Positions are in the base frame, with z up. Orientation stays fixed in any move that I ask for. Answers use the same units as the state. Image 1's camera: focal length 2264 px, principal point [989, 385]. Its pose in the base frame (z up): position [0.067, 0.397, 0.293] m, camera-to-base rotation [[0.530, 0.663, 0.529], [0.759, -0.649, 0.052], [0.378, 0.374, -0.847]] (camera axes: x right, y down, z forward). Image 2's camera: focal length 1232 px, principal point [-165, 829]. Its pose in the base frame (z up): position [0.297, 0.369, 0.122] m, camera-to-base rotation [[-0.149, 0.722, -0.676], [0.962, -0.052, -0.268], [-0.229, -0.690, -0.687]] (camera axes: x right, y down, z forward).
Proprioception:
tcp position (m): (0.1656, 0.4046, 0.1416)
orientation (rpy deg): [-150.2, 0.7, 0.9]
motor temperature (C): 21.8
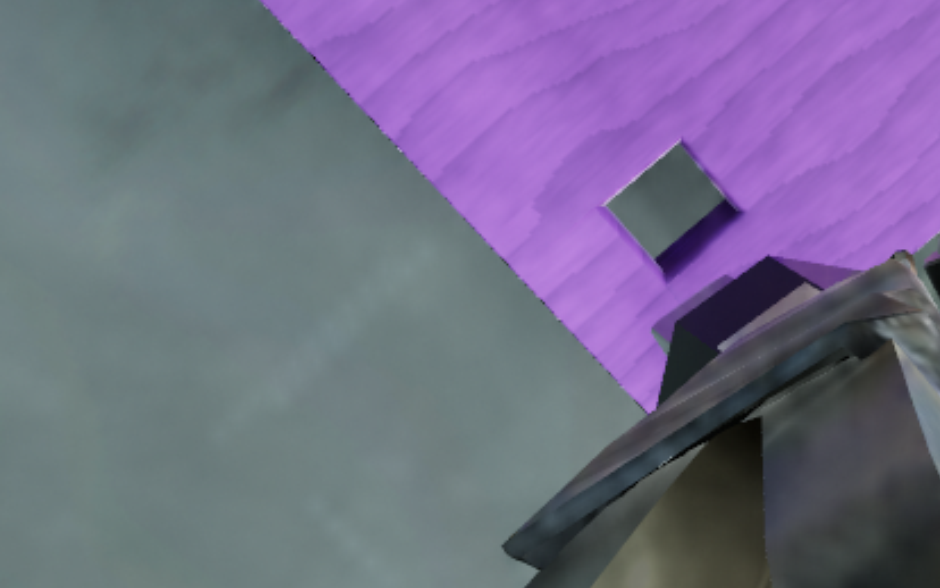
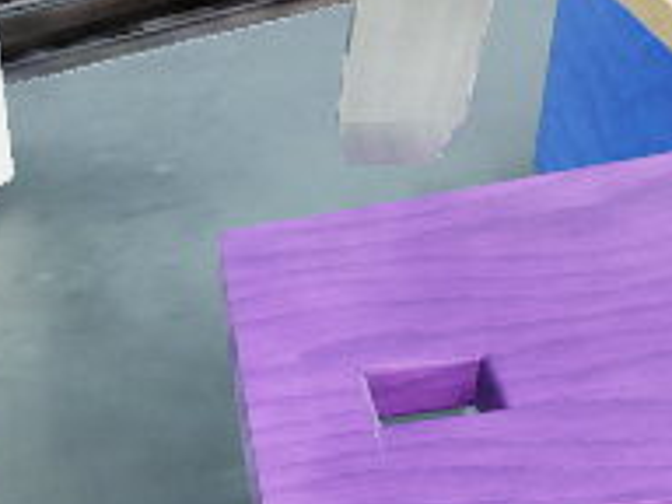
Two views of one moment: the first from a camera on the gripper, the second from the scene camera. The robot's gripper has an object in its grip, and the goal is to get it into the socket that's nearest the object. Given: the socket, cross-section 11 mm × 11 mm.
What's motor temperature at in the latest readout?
21.8 C

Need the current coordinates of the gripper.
(0.1656, 0.4046, 0.1416)

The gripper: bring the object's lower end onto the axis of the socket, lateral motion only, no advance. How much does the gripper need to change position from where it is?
(-0.0016, 0.0060, 0.0000)

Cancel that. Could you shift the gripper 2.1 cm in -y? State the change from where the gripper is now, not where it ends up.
(0.0000, -0.0210, 0.0000)
